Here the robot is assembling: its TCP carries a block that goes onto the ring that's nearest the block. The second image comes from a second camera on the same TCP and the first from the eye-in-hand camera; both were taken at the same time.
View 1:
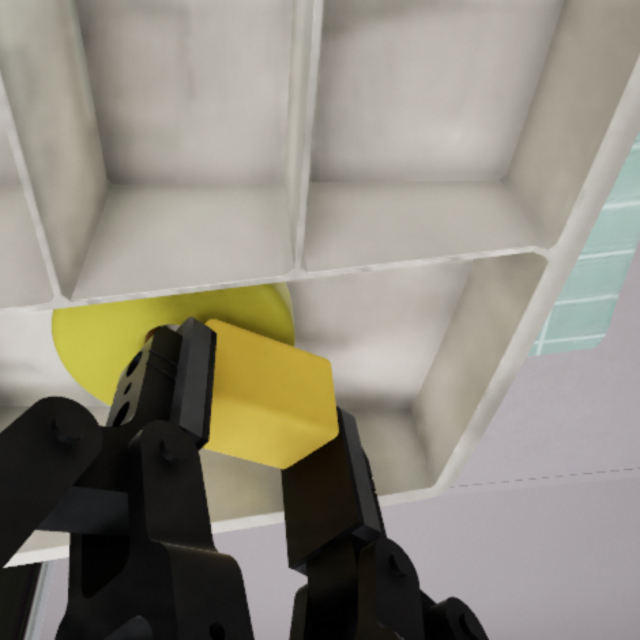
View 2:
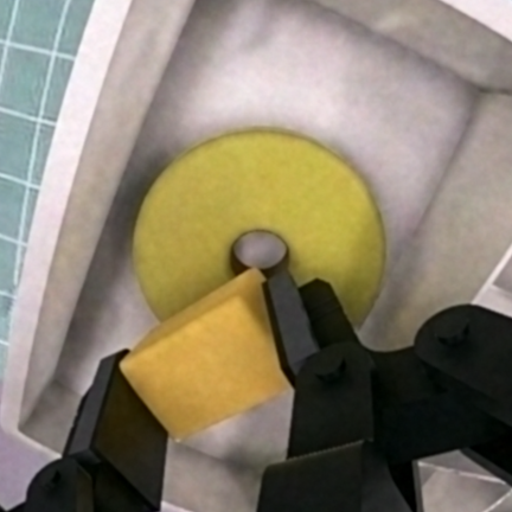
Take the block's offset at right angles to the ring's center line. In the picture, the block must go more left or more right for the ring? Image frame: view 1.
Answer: More left
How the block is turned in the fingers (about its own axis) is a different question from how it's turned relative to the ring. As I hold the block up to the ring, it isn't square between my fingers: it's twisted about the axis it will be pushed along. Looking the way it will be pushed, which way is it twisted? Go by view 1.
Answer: Counterclockwise
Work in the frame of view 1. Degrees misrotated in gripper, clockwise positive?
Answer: -7°
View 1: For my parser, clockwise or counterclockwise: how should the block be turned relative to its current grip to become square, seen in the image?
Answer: clockwise
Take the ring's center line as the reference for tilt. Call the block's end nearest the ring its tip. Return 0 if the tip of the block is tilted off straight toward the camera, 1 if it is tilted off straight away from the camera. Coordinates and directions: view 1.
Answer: 0
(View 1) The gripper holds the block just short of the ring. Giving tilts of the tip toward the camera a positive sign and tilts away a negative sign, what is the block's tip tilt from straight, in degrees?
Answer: +10°
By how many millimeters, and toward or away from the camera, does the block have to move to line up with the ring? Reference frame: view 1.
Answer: 2.0 mm away from the camera.
